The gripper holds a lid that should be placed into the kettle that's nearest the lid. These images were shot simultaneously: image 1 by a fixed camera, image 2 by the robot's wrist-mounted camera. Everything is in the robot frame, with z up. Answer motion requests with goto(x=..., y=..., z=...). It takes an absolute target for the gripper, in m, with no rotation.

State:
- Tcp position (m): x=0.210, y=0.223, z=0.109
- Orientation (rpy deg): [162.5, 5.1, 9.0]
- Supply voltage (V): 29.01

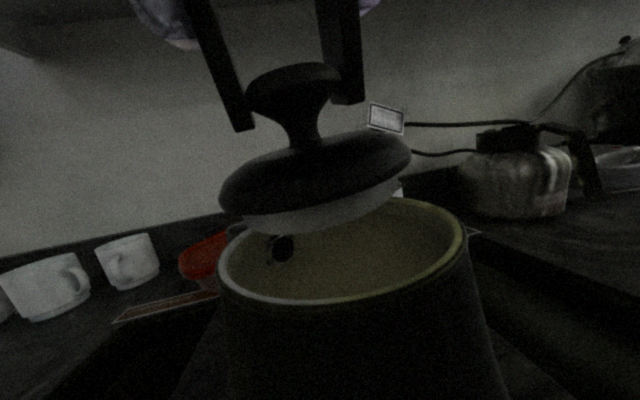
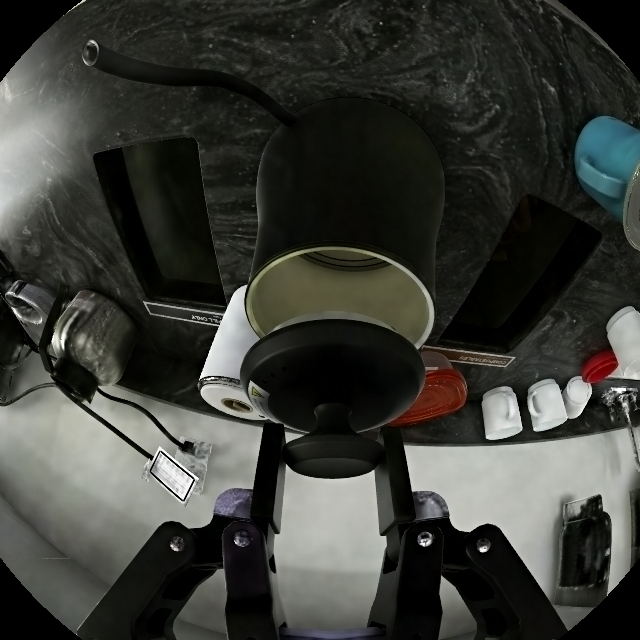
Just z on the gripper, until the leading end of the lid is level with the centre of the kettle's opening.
goto(x=0.210, y=0.223, z=0.100)

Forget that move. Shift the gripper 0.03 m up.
goto(x=0.210, y=0.223, z=0.139)

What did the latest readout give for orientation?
[162.5, 5.1, 9.0]
